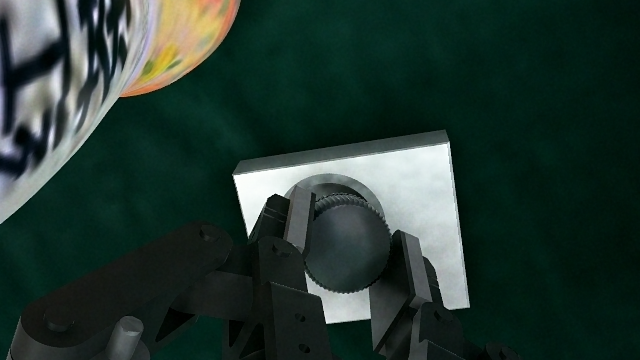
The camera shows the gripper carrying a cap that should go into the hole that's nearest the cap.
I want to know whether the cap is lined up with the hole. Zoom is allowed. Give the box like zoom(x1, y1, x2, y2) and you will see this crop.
zoom(200, 120, 420, 340)
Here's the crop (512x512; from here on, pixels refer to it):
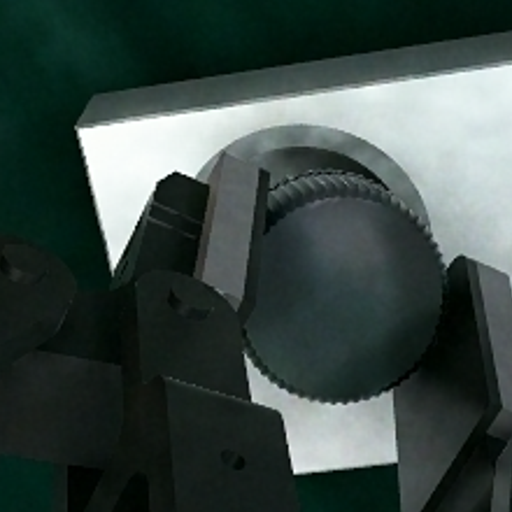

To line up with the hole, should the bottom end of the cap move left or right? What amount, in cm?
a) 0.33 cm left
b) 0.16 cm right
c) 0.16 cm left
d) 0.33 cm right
a

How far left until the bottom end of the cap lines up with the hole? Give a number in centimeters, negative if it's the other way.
+0.33

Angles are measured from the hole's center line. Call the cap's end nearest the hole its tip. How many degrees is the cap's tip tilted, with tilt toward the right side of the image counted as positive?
-10°

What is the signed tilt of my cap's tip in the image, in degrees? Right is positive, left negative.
-10°

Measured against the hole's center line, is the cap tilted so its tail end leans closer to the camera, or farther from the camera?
Closer

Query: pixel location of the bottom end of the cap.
(322, 274)

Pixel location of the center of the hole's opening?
(303, 244)

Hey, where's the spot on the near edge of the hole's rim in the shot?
(316, 147)

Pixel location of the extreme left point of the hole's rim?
(199, 229)

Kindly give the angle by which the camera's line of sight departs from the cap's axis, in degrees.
14

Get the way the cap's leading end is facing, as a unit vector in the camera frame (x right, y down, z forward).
[-0.12, -0.10, 0.99]

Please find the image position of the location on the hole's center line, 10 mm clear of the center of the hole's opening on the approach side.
(298, 274)

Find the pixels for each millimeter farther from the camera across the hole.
6.2

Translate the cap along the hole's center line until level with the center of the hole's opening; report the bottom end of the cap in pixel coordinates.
(326, 244)

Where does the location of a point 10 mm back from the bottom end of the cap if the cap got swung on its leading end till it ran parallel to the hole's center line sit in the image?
(318, 306)
